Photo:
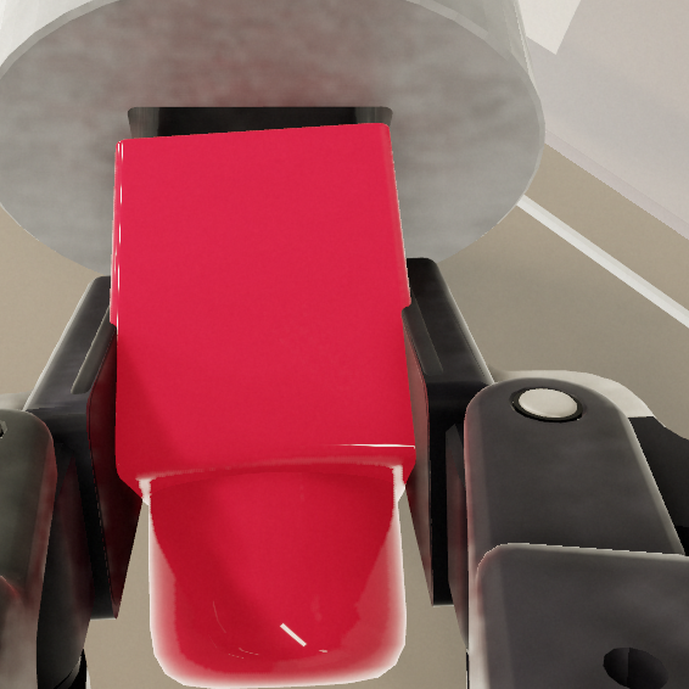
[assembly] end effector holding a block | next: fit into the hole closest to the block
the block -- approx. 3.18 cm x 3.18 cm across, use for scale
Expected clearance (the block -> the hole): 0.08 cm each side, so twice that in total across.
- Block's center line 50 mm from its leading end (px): (277, 611)
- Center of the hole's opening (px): (259, 181)
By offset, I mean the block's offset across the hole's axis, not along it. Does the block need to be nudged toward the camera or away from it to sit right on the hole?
Away from it
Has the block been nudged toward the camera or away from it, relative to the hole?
Toward it
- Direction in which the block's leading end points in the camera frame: [-0.04, -0.90, 0.44]
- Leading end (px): (258, 194)
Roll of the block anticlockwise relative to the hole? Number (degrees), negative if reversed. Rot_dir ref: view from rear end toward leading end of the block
4
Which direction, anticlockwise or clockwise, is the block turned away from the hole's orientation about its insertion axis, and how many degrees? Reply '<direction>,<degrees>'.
anticlockwise,4
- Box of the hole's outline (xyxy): [126, 106, 394, 241]
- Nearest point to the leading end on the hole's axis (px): (259, 218)
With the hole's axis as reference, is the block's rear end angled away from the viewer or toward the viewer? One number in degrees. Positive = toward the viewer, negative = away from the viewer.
-5
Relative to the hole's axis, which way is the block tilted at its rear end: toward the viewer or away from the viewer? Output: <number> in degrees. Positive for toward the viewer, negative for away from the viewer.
-5
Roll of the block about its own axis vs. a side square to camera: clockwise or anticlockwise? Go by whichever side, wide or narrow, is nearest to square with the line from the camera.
Anticlockwise
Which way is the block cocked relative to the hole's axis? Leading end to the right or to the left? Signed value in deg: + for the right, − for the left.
-2
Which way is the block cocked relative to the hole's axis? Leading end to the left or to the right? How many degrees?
Left, 2°
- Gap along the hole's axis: 6.1 mm
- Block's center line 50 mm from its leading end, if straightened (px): (262, 607)
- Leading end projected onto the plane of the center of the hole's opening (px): (258, 155)
